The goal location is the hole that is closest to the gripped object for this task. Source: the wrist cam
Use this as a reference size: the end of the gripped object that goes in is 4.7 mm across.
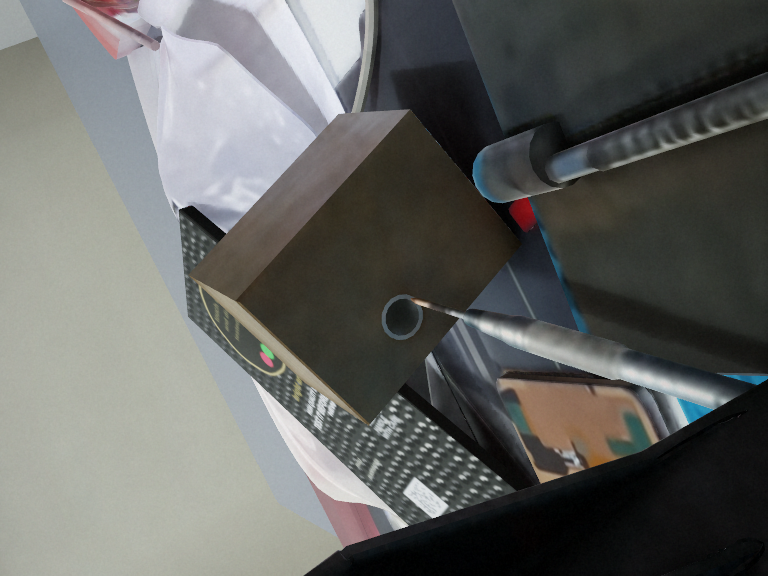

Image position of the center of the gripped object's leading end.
(411, 299)

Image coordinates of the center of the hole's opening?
(402, 317)

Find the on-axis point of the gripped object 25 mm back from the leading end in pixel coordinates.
(470, 317)

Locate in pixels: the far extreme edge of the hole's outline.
(417, 322)

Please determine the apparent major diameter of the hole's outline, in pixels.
38 px

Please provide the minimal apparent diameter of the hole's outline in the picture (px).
32 px

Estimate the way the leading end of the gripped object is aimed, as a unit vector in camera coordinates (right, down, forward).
[-0.52, -0.15, 0.84]

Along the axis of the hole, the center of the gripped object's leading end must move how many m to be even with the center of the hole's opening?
0.002 m

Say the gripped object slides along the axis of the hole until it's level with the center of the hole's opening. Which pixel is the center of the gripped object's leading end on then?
(407, 297)

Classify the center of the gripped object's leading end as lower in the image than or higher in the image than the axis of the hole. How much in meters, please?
Higher, 0.005 m

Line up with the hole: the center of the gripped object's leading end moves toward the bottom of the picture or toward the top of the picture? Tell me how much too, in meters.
Down, 0.005 m

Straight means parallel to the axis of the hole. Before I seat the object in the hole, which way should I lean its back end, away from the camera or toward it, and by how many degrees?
Toward the camera, by 5 degrees.

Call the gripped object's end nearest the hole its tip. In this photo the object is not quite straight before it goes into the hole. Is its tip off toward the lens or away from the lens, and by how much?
Toward the lens, 5°
